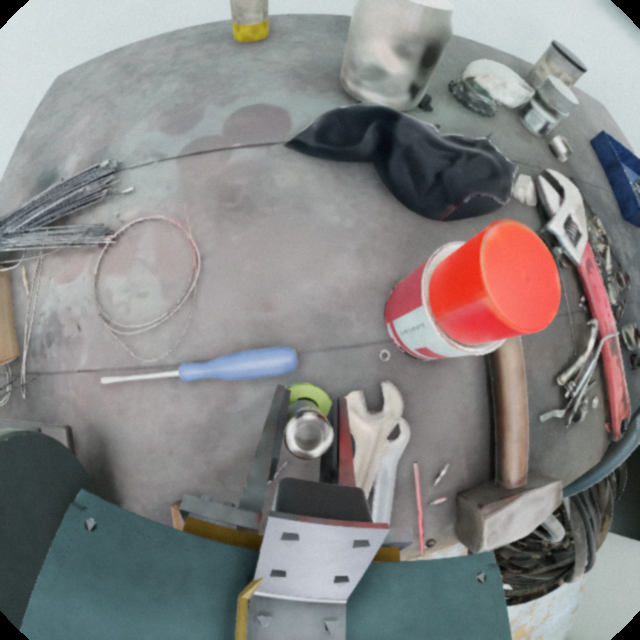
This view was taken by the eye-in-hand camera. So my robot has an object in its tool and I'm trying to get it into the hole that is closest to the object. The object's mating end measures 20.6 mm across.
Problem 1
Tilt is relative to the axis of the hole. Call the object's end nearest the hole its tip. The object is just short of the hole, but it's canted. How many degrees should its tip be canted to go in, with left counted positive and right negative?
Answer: -2°
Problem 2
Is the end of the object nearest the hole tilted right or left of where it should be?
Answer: left
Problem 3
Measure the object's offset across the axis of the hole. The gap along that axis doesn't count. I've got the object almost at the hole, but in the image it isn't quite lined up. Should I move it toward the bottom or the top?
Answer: bottom
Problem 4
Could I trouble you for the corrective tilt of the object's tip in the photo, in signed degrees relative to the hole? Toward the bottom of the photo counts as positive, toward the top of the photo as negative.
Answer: +3°
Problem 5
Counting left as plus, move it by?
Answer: -1.8 mm
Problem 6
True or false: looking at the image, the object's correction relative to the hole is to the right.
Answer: True
